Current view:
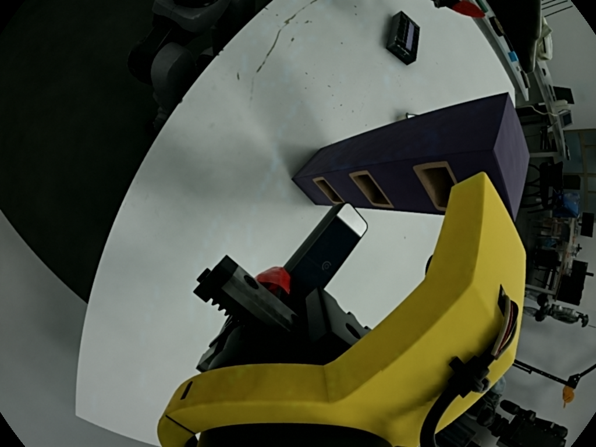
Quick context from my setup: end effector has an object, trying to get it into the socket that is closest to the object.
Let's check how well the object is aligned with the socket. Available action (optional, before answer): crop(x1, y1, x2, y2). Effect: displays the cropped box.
crop(250, 150, 420, 320)
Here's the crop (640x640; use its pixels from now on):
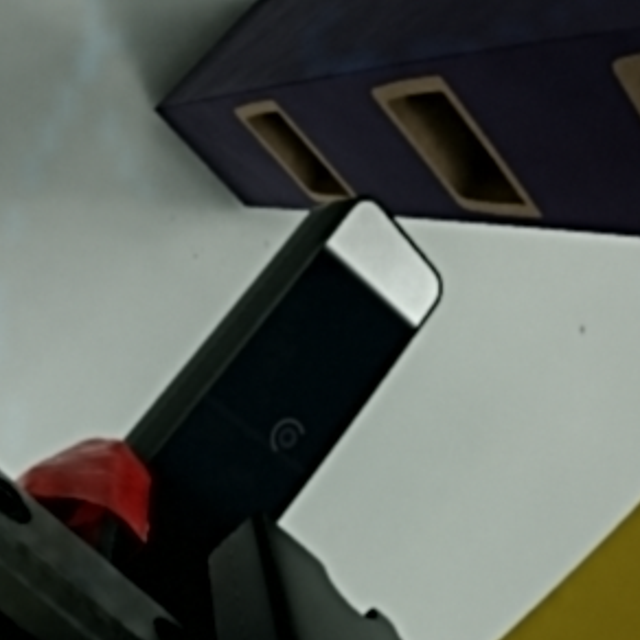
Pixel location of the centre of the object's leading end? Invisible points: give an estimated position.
[385, 238]
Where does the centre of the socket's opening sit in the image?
[454, 150]
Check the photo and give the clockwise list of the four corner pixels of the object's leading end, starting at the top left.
[323, 197], [371, 189], [448, 281], [396, 281]
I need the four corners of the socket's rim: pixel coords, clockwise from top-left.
[381, 97], [442, 90], [526, 205], [463, 201]
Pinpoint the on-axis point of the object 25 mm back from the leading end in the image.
[311, 334]
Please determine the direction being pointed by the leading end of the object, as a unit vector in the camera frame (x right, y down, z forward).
[0.62, -0.73, 0.28]
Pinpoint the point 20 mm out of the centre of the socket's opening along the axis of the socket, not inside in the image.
[398, 222]
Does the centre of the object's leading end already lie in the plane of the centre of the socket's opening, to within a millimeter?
no
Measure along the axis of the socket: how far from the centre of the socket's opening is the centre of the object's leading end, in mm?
24 mm
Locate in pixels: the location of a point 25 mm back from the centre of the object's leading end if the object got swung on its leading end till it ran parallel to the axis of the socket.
[307, 335]
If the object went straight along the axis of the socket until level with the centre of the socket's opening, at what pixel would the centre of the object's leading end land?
[450, 153]
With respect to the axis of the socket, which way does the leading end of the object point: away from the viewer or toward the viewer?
away
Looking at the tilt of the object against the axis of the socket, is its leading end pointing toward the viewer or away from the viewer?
away
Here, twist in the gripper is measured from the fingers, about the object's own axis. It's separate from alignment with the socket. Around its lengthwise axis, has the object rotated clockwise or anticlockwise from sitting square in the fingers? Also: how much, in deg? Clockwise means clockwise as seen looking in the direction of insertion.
10° clockwise
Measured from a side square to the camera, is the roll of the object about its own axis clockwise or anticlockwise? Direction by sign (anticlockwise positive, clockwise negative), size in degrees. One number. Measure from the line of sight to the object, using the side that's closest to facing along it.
-26
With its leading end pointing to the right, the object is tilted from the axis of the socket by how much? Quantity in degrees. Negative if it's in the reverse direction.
-1
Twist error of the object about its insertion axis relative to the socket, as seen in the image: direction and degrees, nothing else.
counterclockwise 4°
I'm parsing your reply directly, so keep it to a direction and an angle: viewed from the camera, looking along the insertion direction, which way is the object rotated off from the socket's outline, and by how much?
counterclockwise 4°
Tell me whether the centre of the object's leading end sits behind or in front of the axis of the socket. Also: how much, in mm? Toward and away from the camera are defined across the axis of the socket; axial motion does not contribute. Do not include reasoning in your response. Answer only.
2 mm behind
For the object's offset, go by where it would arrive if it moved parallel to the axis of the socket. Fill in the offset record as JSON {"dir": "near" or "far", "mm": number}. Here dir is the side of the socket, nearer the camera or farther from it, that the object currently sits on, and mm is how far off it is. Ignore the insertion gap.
{"dir": "far", "mm": 2}
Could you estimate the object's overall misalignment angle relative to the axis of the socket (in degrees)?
5
